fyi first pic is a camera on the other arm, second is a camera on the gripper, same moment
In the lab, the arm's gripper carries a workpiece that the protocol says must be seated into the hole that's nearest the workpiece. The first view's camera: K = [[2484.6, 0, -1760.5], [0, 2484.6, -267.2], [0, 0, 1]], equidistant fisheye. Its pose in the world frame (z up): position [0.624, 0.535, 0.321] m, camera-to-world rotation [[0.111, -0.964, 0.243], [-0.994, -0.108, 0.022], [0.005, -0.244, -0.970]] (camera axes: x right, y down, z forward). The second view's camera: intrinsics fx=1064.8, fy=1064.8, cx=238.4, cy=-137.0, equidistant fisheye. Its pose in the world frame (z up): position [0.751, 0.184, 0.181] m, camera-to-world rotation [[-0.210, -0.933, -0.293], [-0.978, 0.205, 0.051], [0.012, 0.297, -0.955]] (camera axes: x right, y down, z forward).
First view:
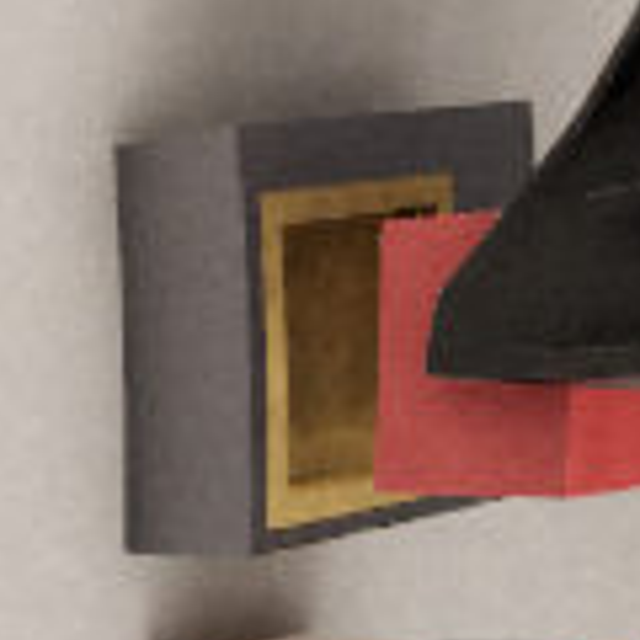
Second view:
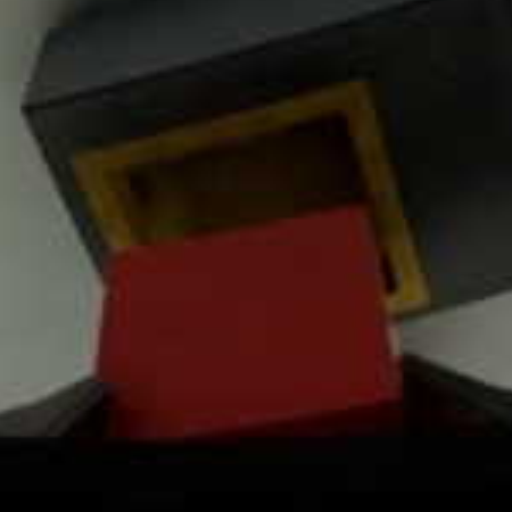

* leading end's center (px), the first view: (455, 351)
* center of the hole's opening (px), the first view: (367, 345)
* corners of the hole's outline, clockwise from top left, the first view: (280, 222), (437, 203), (445, 462), (287, 495)
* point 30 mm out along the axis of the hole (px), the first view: (501, 334)
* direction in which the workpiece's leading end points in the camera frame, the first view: [0.00, 0.21, 0.98]
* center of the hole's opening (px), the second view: (258, 237)
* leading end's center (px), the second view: (264, 319)
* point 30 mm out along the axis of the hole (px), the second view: (263, 353)
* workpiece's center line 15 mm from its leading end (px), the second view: (268, 386)
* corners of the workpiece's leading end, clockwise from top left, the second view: (108, 251), (364, 201), (404, 374), (178, 415)
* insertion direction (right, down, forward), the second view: [-0.01, -0.30, 0.95]
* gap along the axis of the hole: 20.0 mm
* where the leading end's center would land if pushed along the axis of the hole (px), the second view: (260, 245)
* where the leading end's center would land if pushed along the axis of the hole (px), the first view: (367, 358)
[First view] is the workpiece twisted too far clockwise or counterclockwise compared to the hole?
clockwise
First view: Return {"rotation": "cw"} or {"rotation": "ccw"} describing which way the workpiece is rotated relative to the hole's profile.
{"rotation": "cw"}
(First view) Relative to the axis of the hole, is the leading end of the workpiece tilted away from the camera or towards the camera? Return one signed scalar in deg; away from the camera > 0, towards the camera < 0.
0
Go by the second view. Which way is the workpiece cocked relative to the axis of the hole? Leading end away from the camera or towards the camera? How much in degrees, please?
2° towards
